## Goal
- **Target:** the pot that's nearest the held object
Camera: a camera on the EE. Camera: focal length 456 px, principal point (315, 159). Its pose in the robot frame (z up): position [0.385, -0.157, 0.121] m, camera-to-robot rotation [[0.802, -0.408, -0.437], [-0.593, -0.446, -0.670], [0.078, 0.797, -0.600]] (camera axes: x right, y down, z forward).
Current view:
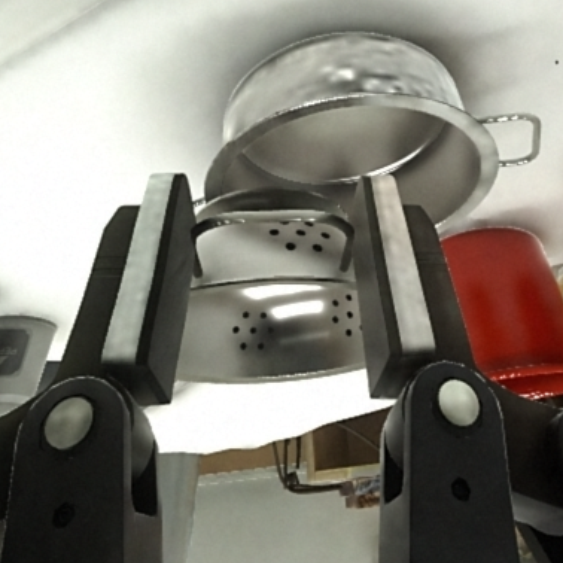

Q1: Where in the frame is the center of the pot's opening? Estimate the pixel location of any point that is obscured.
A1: (351, 197)
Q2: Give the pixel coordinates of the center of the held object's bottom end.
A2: (271, 230)
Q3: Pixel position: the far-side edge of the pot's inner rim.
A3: (348, 253)
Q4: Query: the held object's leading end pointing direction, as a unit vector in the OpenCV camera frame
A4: [-0.08, -0.79, 0.61]
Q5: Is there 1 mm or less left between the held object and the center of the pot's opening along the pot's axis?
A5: No
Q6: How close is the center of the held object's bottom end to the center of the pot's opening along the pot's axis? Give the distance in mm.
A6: 4 mm
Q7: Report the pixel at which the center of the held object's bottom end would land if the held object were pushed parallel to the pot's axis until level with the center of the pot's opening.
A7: (270, 220)
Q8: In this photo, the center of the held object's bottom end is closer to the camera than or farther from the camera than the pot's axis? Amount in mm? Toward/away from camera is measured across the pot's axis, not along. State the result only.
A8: Farther, 12 mm
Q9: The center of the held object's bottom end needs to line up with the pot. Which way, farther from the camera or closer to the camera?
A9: Closer
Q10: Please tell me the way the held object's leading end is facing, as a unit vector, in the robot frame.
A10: [0.00, -0.01, -1.00]
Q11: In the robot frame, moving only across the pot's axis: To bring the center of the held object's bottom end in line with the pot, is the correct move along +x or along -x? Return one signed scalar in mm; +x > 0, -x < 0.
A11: 31
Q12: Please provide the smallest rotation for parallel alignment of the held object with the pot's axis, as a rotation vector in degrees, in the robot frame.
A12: [0, 0, 0]
